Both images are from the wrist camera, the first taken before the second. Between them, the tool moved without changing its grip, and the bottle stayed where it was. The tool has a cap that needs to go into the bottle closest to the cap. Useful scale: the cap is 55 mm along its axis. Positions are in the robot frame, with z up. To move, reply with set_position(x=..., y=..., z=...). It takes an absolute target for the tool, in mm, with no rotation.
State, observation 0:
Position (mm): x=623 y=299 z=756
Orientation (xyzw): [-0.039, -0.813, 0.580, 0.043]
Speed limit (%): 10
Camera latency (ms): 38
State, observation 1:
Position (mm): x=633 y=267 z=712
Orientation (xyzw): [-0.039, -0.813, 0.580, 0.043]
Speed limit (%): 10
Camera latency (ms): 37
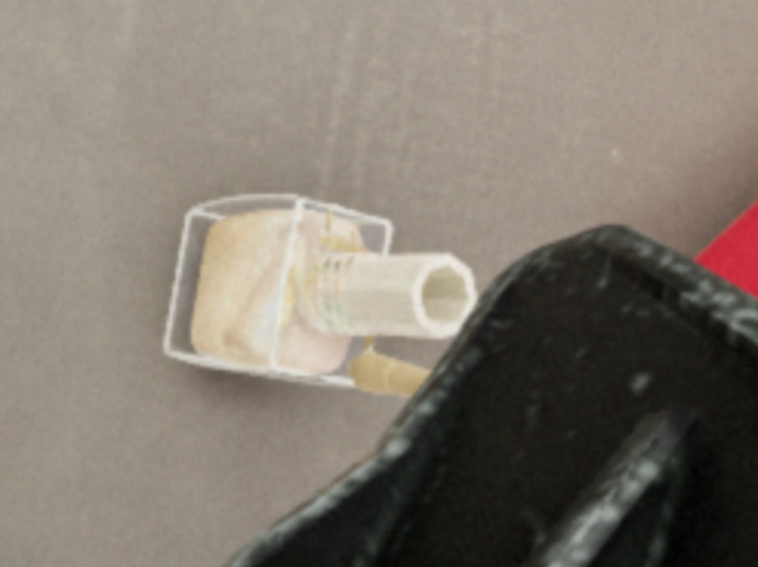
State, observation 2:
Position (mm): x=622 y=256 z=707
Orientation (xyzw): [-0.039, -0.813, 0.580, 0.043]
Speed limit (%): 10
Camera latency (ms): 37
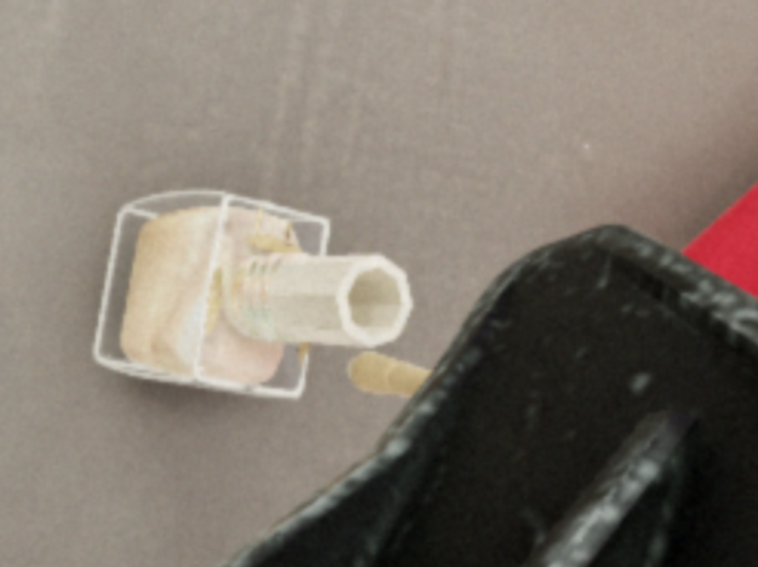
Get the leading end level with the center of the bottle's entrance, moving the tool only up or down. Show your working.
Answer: Now at x=622 y=256 z=707
Move by x=0 y=0 z=-3
x: 622 + 0 = 622
y: 256 + 0 = 256
z: 707 - 3 = 704
=> set_position(x=622, y=256, z=704)
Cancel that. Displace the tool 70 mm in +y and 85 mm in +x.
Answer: set_position(x=707, y=326, z=707)
